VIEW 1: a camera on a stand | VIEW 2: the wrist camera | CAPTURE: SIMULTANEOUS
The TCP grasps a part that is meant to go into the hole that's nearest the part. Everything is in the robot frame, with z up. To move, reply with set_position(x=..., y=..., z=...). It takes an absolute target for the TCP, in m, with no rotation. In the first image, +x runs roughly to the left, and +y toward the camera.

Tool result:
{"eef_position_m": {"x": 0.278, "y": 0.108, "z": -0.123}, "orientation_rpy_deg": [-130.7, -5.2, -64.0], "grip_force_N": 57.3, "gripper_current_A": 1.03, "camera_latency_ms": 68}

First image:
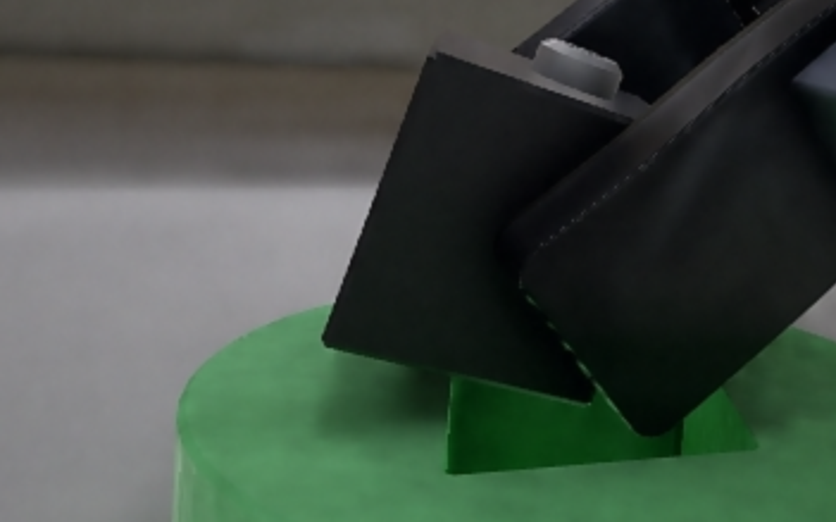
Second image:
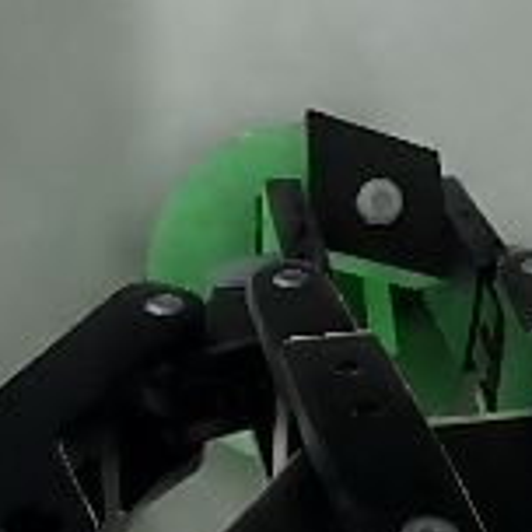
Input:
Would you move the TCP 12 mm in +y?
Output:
set_position(x=0.278, y=0.120, z=-0.123)
